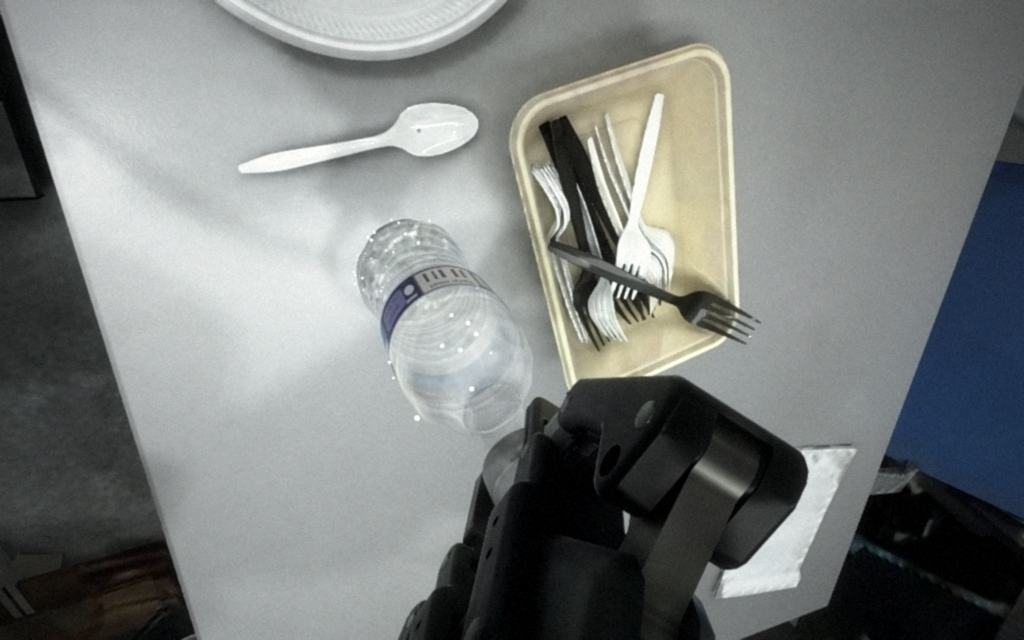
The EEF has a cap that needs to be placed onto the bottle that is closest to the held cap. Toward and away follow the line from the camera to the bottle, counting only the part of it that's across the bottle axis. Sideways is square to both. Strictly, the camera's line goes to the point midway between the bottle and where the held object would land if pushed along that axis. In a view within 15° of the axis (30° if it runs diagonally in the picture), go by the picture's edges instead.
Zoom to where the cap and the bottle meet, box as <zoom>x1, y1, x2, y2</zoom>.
<zoom>420, 350, 610, 540</zoom>
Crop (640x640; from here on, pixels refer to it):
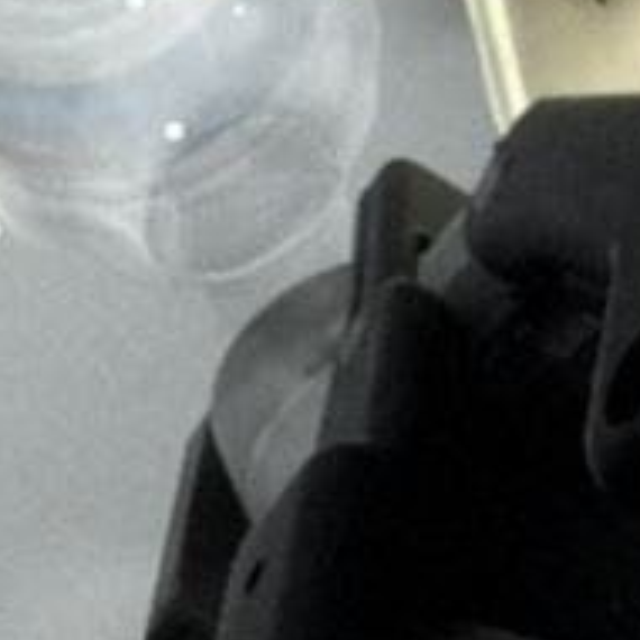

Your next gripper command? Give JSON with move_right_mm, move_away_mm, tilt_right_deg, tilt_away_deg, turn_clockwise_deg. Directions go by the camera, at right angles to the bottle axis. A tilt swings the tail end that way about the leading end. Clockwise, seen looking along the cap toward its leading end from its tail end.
{"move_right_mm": -0.2, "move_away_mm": 0.0, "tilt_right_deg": 2, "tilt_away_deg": -3, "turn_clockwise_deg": 0}

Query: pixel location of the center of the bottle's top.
(273, 249)

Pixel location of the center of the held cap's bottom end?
(346, 370)

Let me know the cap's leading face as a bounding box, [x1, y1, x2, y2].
[206, 252, 480, 482]

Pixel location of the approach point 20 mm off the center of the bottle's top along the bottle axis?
(337, 358)

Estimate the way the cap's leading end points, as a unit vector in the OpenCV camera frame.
[-0.33, -0.46, 0.82]

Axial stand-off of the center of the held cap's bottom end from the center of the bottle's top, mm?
22.2 mm

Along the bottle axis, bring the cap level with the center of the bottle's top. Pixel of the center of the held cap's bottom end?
(274, 248)

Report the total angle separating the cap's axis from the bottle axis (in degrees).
4
